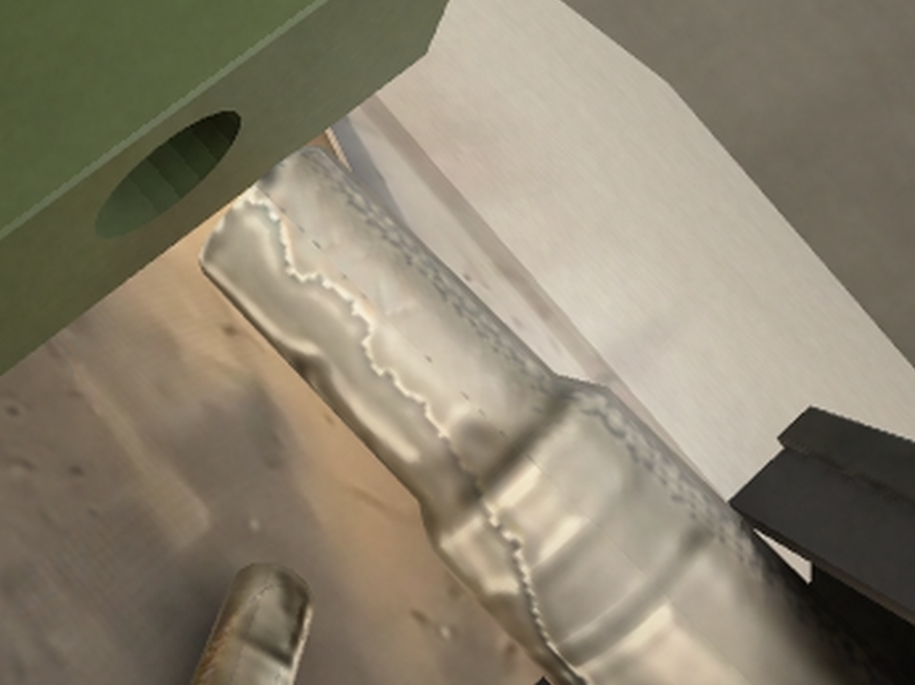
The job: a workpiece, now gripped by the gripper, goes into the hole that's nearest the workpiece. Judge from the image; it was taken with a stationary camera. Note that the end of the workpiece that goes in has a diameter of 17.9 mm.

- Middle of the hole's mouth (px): [169, 176]
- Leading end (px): [259, 205]
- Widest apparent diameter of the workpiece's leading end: 175 px
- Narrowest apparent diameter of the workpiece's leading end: 39 px
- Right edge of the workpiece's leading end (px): [323, 144]
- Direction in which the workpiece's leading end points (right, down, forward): [-0.67, -0.71, 0.21]
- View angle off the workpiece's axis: 77 degrees
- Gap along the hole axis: 9 mm
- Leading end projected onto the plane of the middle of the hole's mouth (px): [208, 145]
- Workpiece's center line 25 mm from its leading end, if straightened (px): [422, 394]
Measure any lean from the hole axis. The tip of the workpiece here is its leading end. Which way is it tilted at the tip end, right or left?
left
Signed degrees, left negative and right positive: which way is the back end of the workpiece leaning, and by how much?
+4°
